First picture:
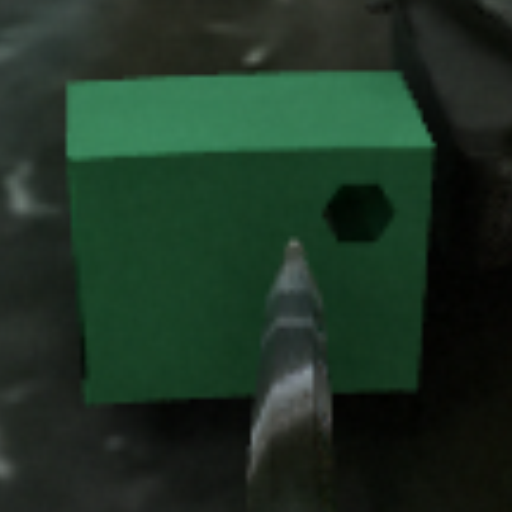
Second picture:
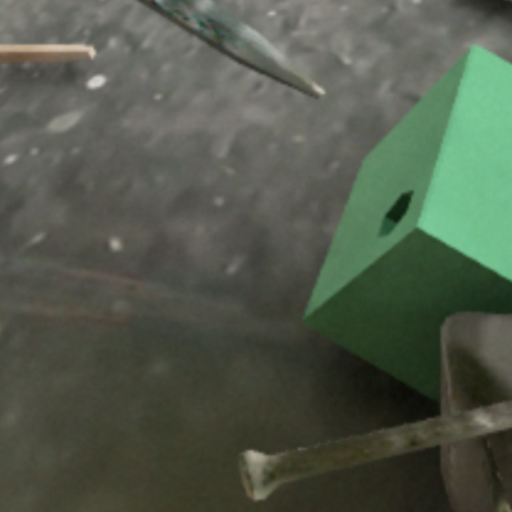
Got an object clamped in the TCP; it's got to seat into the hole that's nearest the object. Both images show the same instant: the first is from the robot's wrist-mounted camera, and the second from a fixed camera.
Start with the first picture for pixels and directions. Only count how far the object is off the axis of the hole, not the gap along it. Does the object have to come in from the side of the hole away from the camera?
No

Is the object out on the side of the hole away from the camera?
No

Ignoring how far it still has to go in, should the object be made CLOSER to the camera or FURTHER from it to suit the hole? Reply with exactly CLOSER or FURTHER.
FURTHER

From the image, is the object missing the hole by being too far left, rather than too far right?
Yes

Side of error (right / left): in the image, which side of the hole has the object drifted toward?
Left

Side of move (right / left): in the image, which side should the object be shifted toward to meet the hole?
Right

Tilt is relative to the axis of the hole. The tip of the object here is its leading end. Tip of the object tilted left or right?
Right
